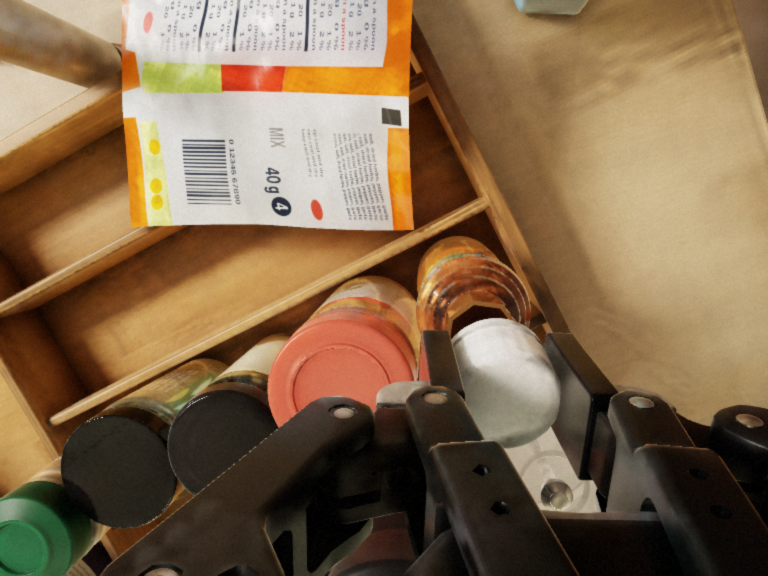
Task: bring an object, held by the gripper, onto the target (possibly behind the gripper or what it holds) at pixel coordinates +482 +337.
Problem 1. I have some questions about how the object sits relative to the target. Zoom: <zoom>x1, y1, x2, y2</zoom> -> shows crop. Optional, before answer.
<zoom>400, 280, 600, 480</zoom>
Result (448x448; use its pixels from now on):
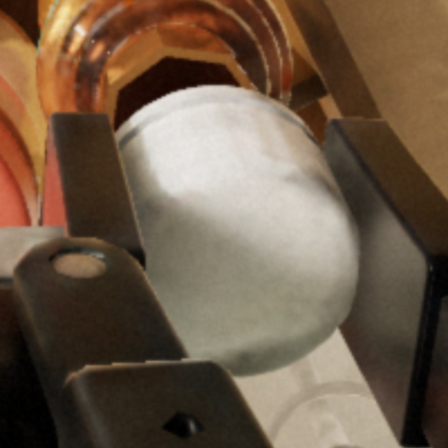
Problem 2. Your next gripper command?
Swing the object's rear end 4.2 degrees left and 9.4 degrees up in the image, pivoting on its leading end. Shift the object 1.3 mm left and 3.3 mm up in the image. Then push it straight on.
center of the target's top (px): (184, 128)
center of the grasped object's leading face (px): (209, 196)
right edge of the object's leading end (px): (328, 194)
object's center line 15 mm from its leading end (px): (231, 252)
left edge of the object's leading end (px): (89, 197)
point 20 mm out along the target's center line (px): (197, 164)
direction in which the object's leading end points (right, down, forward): [0.00, -0.31, 0.95]
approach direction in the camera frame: [0.07, -0.14, 0.99]
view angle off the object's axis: 26.9 degrees
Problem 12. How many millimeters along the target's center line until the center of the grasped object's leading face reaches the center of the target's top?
Unclear when looking along the axis: about 20 to 40 mm. A side view would settle it.
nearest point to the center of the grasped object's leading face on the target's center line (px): (199, 169)
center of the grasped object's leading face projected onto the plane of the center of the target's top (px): (192, 152)
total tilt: 10.4 degrees
